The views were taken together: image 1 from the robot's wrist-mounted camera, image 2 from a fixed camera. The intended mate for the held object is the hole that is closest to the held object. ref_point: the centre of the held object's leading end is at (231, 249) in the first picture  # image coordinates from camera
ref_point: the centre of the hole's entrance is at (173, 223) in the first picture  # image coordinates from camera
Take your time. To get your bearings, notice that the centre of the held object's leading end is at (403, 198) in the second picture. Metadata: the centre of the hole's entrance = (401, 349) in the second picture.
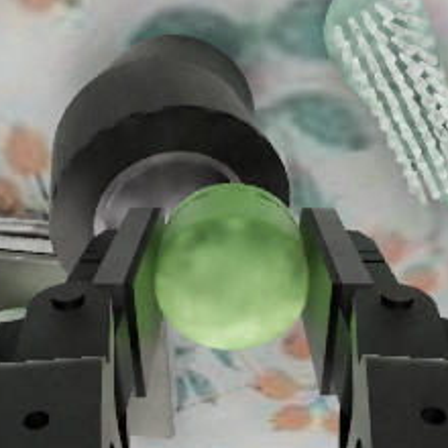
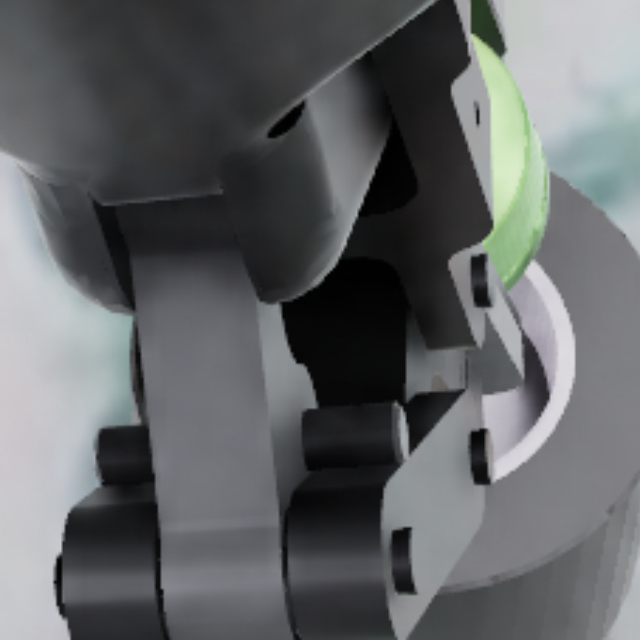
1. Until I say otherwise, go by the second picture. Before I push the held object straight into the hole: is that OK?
No. Swing the held object's tail end 9 degrees to the right and 16 degrees further from the camera, pivoting on its leading end. Move the held object 1 mm to the right and 10 mm nearer to the camera. Then push it straight in.
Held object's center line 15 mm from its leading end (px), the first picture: (232, 284)
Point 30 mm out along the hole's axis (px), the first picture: (200, 311)
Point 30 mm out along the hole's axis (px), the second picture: (415, 190)
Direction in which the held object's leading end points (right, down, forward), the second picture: [0.17, 0.32, 0.93]
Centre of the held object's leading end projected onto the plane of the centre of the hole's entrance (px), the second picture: (398, 265)
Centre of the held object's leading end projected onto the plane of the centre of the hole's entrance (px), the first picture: (217, 217)
